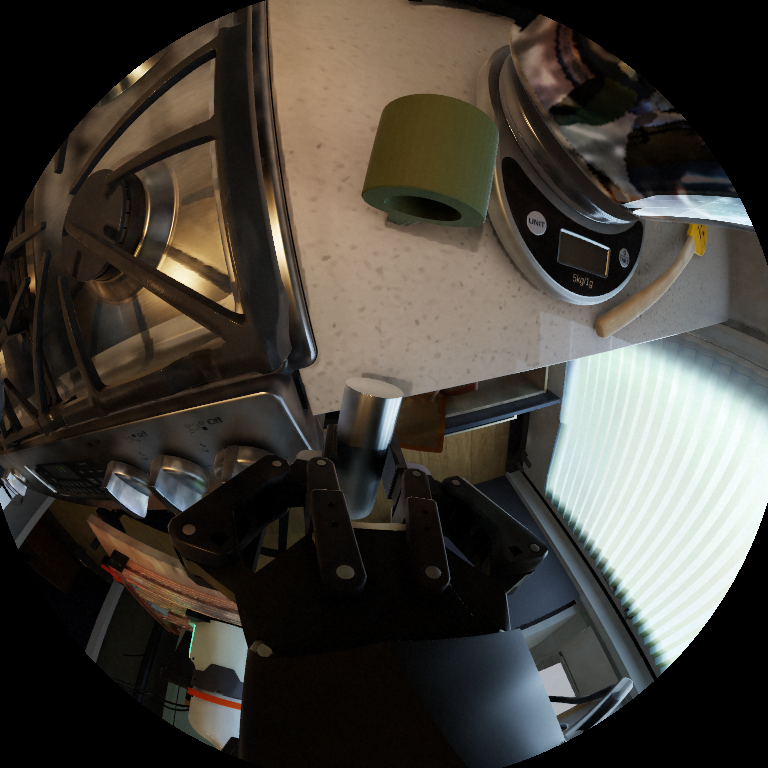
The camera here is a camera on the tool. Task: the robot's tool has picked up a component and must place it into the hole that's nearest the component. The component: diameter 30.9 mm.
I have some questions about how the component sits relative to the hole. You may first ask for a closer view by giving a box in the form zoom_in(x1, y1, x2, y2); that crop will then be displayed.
zoom_in(210, 130, 650, 570)
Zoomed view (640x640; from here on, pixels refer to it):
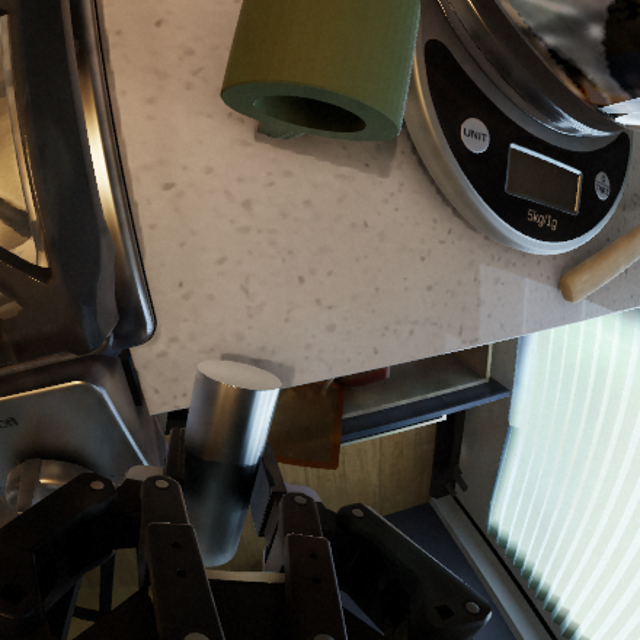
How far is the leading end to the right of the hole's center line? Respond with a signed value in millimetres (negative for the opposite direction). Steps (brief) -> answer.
Leading end at [239, 373], hole at [309, 115]
Gap along the axis ≈ 88.3 mm
Pushed straight in, it lands at [290, 122]
Its miss has a component of 17.1 px left
Scale that way ≈ 3.31 px/mm
Offset = 17.1 / 3.31 = 5.2 mm
=> -5.2
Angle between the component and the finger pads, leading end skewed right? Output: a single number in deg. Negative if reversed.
0
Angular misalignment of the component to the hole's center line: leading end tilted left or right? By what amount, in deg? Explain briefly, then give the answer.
Leading end at [239, 373]
50 mm back along its center line: [213, 489]
If it were straight, that would be at [218, 482]
The difference has a component of 3.4 px left
At about 2.44 px/mm, that's 3.4 / 2.44 = 1.4 mm
Its tail end leans asin(1.4 / 50) = 2° that way, so its leading end points right
=> Right, 2°
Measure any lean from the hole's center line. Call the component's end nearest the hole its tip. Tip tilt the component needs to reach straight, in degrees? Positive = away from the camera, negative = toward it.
-6°
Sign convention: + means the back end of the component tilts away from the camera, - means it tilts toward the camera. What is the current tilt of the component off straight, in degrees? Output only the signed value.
-6
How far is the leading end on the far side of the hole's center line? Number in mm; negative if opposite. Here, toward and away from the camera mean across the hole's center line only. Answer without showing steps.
14.6
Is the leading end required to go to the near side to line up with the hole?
Yes
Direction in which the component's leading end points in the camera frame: [0.22, -0.94, -0.26]
